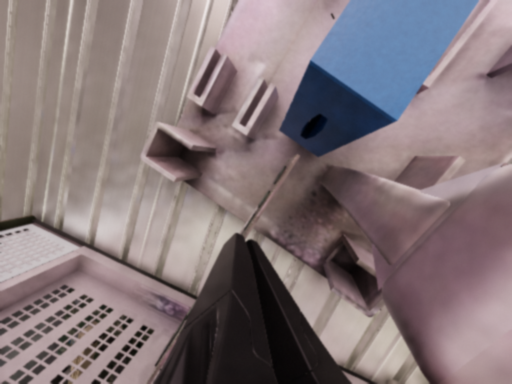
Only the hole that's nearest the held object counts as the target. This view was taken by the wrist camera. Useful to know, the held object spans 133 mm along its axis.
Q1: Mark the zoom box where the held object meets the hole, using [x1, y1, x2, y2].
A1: [180, 60, 390, 270]
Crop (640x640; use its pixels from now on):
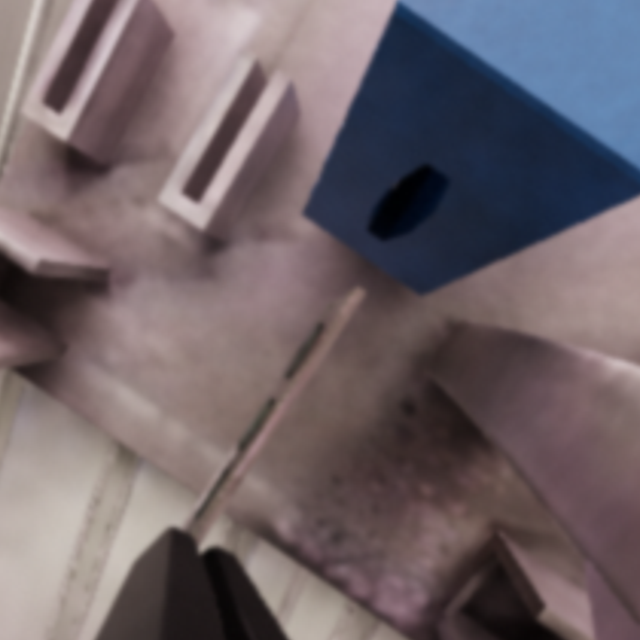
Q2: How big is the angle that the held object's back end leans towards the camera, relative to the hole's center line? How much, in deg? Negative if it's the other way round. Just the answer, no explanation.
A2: -3
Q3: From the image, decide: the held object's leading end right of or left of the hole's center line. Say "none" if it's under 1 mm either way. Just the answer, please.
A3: none
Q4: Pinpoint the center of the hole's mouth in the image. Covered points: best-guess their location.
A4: (402, 210)
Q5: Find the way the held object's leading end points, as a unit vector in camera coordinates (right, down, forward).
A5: [0.54, -0.84, -0.07]
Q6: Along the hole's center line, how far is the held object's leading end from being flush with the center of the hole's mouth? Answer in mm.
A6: 18 mm
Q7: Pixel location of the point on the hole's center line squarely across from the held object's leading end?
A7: (342, 298)
